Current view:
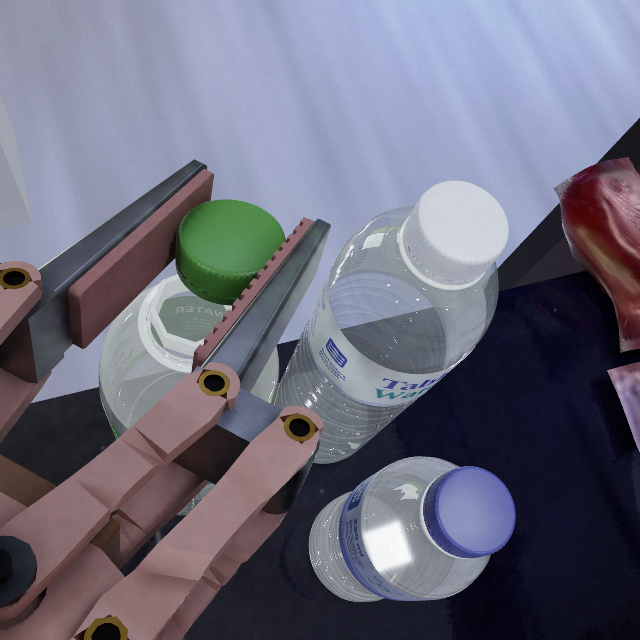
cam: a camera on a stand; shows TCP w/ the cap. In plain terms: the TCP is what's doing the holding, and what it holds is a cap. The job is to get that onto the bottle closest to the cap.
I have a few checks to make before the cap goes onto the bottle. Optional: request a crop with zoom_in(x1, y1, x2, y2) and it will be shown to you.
zoom_in(110, 150, 390, 430)
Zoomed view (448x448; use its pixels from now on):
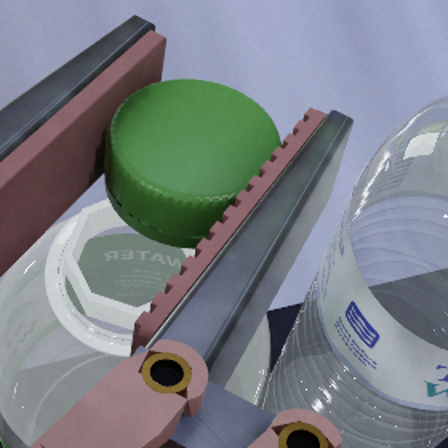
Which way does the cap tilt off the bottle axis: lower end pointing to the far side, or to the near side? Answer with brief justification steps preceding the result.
If it were straight, the cap would be seen about 28° from end-on
It's seen about 42° from end-on
Its top leans 42 - 28 = 14° to the far side, so its lower end points to the near side
Final answer: near side
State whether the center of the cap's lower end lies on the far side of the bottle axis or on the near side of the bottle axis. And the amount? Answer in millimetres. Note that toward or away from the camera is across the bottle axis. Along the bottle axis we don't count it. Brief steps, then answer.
Lower end at (191, 182), bottle at (134, 251)
Gap along the axis ≈ 8.7 mm
Pushed straight on, it lands at (187, 205)
Its miss has a component of 50.7 px to the far side
Scale that way ≈ 5.11 px/mm
Offset = 50.7 / 5.11 = 9.9 mm
Final answer: 9.9 mm to the far side
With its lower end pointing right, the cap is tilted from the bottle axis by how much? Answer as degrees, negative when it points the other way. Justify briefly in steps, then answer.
Lower end at (191, 182)
10 mm back along its center line: (196, 142)
If it were straight, that would be at (194, 154)
The difference has a component of 0.4 px right
At about 6.17 px/mm, that's 0.4 / 6.17 = 0.1 mm
Its top leans asin(0.1 / 10) = 1° that way, so its lower end points left
Final answer: -1
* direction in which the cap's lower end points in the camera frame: [-0.19, 0.60, 0.78]
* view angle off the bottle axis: 24 deg
